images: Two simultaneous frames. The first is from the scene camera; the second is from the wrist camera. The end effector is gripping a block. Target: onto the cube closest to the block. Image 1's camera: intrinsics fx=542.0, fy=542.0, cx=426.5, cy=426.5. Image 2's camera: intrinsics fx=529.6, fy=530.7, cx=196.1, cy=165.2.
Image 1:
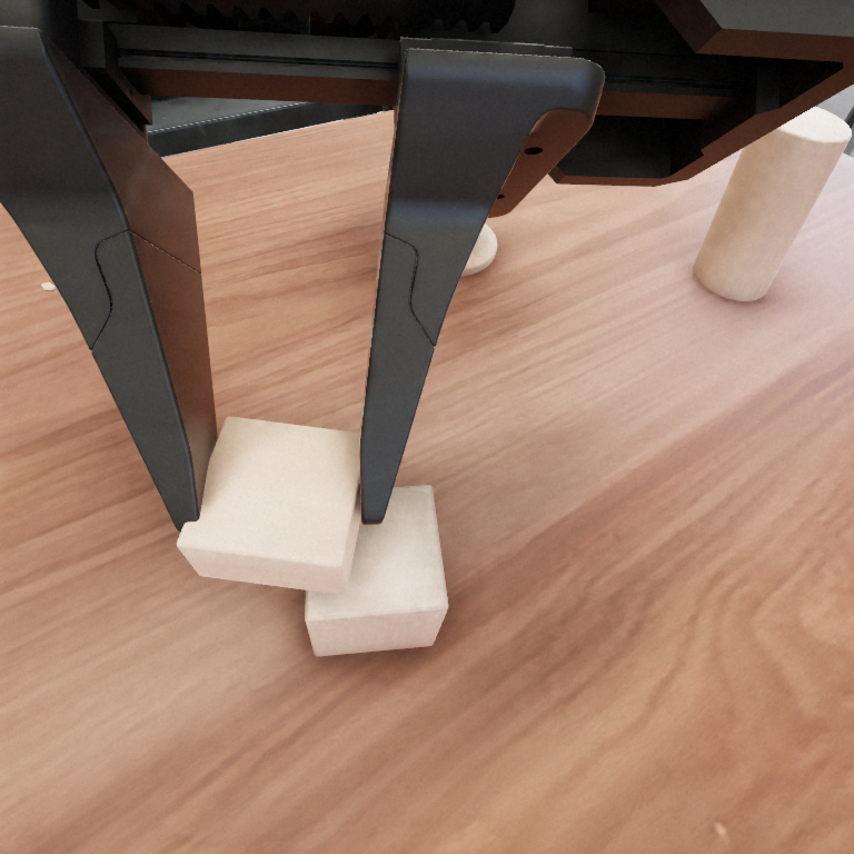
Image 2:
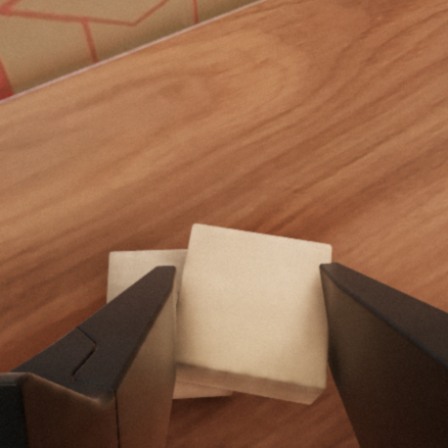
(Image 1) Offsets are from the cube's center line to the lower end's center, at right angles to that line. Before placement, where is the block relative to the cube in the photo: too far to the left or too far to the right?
It's too far to the left.
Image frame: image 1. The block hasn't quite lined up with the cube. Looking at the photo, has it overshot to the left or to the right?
It has overshot to the left.
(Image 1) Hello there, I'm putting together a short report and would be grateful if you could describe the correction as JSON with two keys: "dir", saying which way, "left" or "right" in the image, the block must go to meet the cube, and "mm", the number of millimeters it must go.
{"dir": "right", "mm": 17}
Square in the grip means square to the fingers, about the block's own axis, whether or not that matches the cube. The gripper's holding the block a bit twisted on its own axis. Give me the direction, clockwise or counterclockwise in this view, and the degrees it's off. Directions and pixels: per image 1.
Clockwise, 11.2°
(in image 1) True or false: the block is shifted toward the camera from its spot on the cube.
False
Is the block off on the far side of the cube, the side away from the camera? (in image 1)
Yes
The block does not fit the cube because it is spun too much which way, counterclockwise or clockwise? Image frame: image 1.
clockwise
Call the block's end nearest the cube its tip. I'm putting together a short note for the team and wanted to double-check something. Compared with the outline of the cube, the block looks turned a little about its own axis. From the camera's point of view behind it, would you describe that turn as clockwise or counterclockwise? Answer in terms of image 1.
Clockwise
